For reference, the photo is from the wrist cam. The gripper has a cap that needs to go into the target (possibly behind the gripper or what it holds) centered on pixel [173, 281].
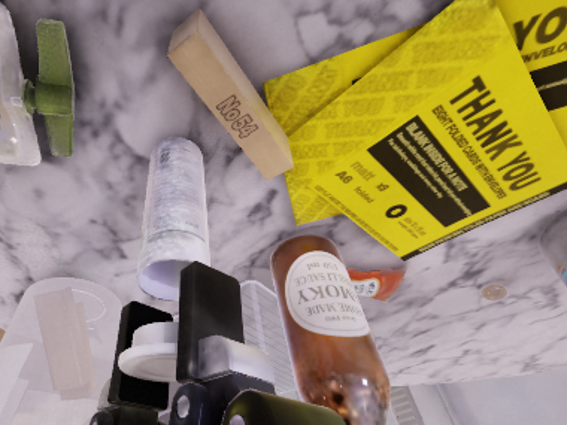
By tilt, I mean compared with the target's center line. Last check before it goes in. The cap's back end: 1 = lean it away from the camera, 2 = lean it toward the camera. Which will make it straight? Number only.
2
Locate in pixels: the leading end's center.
(172, 337)
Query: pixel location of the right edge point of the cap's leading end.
(211, 338)
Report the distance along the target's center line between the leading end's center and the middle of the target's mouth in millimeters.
23.9 mm
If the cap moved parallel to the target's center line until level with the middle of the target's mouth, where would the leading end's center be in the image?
(174, 280)
